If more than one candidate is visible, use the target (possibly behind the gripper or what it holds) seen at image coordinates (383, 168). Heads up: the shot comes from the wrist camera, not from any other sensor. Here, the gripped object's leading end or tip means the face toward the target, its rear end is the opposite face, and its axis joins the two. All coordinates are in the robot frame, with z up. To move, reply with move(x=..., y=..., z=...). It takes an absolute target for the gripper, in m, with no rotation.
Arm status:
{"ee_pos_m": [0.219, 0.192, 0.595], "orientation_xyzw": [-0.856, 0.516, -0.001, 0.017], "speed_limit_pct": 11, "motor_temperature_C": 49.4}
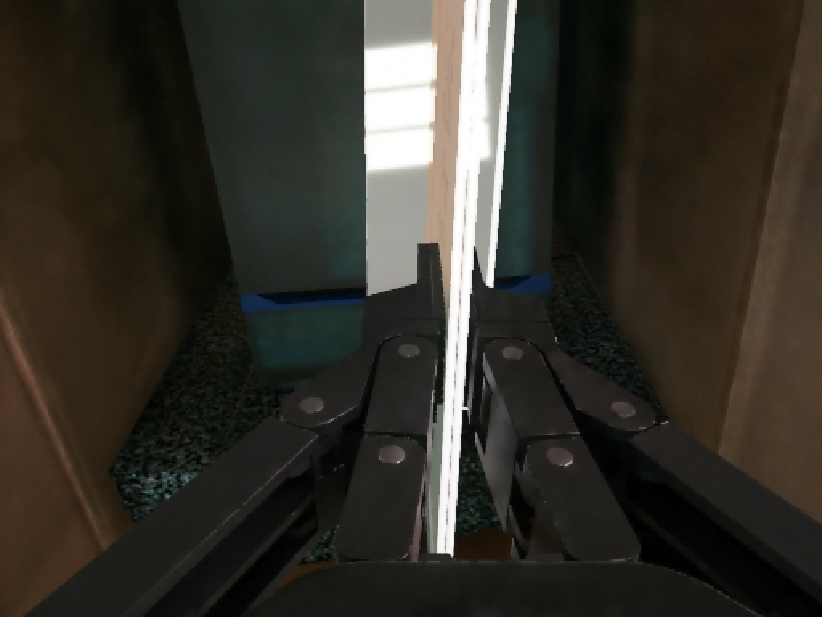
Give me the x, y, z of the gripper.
[0.219, 0.192, 0.595]
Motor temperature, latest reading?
49.4 C
